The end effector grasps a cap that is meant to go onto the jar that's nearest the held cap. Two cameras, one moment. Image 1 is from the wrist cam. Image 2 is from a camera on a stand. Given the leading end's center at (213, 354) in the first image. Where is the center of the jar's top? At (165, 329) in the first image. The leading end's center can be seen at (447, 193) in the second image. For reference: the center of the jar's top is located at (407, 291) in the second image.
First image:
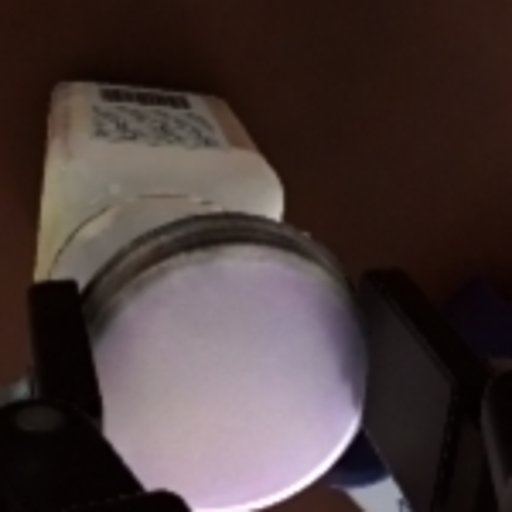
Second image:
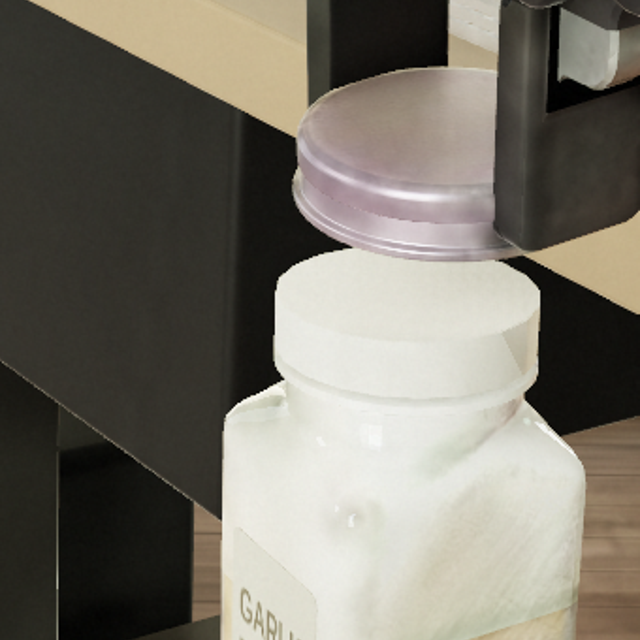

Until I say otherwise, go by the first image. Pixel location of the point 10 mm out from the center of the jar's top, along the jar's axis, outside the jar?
(171, 353)

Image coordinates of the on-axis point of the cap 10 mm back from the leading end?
(226, 388)

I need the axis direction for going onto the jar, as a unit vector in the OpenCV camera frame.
[0.06, -0.24, 0.97]

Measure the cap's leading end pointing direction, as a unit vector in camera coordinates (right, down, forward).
[-0.01, -0.33, 0.94]

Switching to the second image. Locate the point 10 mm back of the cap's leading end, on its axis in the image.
(448, 130)

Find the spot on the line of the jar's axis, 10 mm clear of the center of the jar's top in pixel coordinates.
(410, 227)

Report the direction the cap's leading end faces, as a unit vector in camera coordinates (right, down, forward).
[0.06, 0.88, 0.47]

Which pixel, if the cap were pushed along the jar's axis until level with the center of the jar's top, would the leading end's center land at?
(443, 300)

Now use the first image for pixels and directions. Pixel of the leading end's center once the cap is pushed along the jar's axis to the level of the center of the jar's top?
(201, 315)

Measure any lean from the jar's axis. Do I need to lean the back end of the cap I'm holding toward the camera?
Yes.

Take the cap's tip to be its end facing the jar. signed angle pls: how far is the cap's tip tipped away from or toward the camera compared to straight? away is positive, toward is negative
-6°

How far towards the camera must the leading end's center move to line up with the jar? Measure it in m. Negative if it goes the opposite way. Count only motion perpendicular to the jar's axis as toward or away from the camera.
-0.0007

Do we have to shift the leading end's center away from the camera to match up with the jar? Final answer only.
Yes

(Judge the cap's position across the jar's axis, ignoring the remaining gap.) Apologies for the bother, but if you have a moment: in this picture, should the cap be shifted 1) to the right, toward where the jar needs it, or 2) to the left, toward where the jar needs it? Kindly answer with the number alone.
2

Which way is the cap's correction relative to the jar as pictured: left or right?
Left

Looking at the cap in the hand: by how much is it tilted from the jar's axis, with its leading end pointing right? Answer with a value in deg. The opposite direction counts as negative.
-2

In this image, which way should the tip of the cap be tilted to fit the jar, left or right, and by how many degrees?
Right, 2 degrees
